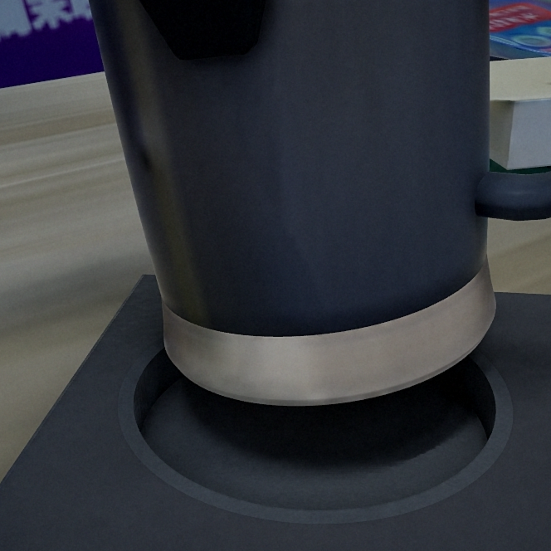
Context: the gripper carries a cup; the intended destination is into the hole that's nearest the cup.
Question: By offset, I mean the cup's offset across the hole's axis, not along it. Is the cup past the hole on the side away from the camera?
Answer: Yes

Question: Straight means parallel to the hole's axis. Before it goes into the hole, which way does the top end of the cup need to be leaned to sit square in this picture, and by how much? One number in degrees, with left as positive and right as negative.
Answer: -8°

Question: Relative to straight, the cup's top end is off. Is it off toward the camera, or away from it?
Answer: away

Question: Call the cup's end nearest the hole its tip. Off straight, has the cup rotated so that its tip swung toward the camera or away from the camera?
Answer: Toward the camera

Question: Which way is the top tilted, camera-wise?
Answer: Away from the camera.

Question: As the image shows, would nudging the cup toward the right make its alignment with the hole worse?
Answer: Yes

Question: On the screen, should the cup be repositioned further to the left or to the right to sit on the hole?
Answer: It should be repositioned further to the left.

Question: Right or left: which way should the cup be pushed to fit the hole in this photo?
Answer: It should be pushed to the left.
